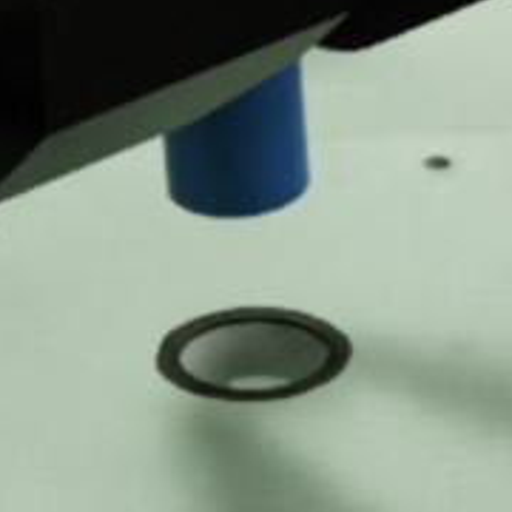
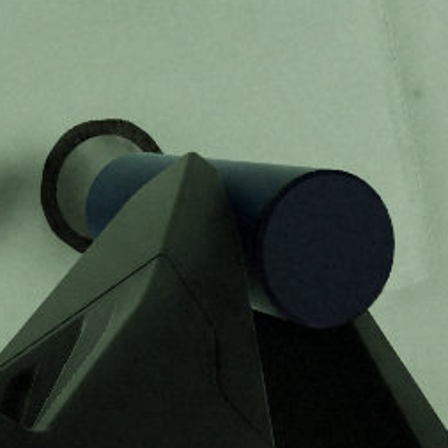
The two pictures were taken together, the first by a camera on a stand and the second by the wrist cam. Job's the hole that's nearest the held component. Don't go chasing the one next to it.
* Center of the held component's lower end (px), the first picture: (239, 188)
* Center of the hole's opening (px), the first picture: (254, 352)
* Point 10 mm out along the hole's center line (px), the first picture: (251, 275)
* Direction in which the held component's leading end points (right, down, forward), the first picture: [0.06, 0.86, 0.50]
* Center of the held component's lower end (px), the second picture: (138, 209)
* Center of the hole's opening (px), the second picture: (107, 188)
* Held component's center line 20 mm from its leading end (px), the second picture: (200, 222)
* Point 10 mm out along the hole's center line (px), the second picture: (131, 195)
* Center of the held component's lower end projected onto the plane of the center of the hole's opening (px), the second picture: (81, 190)
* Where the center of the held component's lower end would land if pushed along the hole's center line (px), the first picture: (246, 371)
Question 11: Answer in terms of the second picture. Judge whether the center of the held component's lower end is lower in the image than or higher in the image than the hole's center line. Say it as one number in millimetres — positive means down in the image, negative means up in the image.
+1.5
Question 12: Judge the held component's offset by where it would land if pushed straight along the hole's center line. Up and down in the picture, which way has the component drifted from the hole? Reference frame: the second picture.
Down
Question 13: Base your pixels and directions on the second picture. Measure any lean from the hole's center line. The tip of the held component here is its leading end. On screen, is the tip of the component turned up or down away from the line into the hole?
down
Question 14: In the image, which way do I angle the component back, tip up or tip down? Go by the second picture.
Tip up
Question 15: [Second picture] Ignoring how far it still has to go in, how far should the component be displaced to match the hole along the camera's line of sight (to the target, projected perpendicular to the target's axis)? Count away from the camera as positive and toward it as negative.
+4.1 mm
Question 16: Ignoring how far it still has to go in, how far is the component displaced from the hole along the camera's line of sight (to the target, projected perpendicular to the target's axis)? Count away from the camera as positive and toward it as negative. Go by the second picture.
-4.1 mm
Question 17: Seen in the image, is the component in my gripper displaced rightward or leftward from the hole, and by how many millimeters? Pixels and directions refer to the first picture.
Leftward, 1.0 mm
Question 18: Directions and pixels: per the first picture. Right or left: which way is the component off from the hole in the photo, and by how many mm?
Left, 1.0 mm
